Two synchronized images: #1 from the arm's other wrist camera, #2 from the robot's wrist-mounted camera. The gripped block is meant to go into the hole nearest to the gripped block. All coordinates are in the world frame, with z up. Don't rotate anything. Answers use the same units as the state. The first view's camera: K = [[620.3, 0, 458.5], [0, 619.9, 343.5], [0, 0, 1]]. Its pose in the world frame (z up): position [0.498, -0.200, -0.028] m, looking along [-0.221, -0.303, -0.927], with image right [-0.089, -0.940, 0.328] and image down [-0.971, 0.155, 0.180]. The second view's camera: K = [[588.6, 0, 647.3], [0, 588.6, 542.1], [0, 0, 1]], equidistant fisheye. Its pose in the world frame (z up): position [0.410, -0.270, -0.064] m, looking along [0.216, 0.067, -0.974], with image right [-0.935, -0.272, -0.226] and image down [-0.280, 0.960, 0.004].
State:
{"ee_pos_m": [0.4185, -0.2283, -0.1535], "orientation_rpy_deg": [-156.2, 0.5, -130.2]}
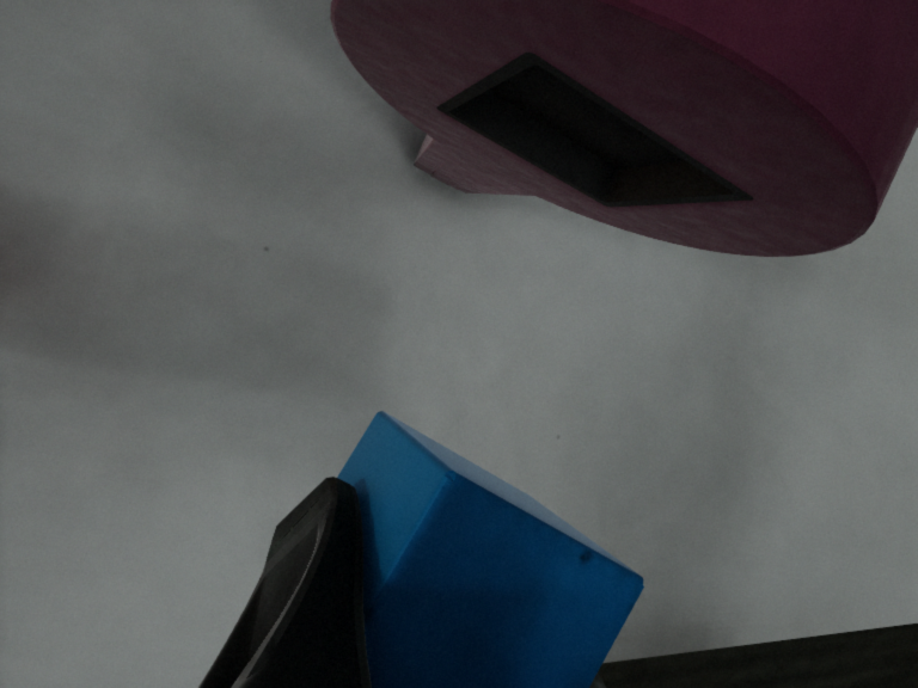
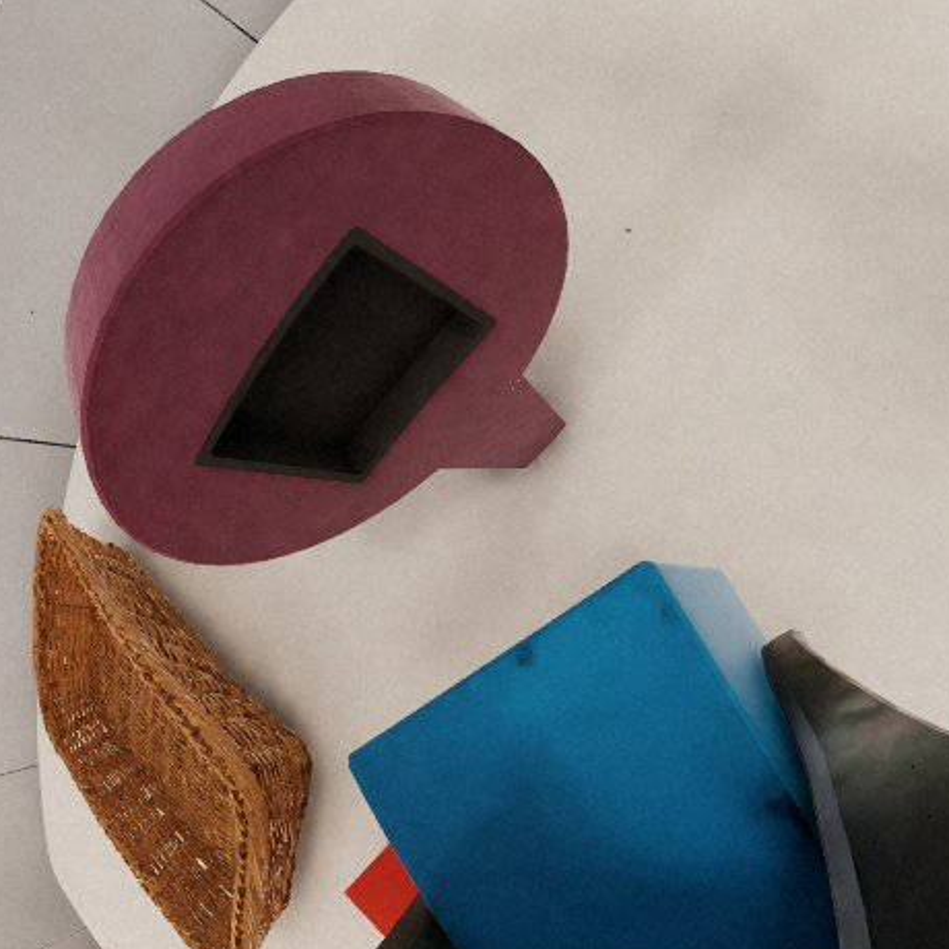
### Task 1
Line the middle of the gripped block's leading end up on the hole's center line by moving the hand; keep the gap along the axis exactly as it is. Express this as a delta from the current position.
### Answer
[0.0033, 0.0055, -0.0200]
